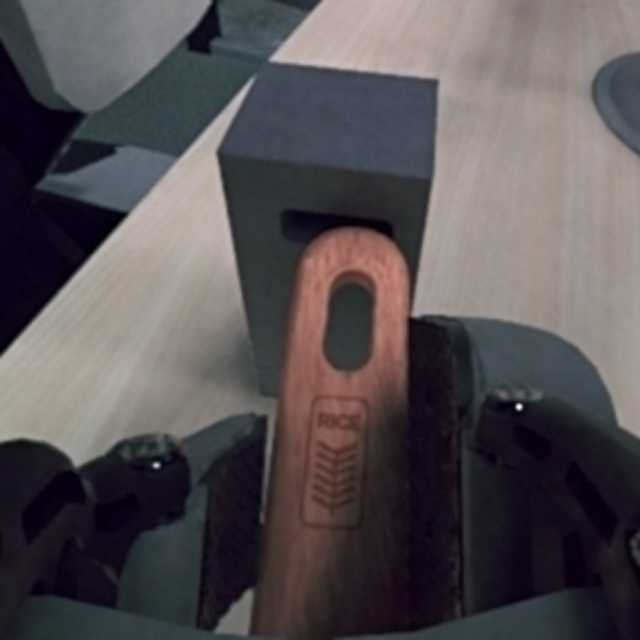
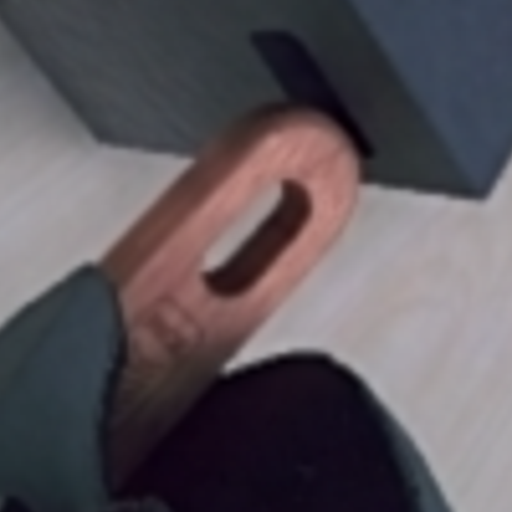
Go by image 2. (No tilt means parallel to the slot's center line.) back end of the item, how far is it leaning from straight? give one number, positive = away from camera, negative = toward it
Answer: +17°
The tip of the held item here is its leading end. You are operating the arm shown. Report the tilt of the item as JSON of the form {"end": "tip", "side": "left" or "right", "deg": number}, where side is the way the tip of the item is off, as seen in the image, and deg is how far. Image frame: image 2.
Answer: {"end": "tip", "side": "right", "deg": 6}
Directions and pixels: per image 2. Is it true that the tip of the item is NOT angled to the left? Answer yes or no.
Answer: yes
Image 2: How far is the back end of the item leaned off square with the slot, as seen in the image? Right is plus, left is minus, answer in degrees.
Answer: -6°
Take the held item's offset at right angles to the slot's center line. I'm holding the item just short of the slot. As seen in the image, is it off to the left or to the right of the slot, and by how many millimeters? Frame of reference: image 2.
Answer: To the right, 5.7 mm
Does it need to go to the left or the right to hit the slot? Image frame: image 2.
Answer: left
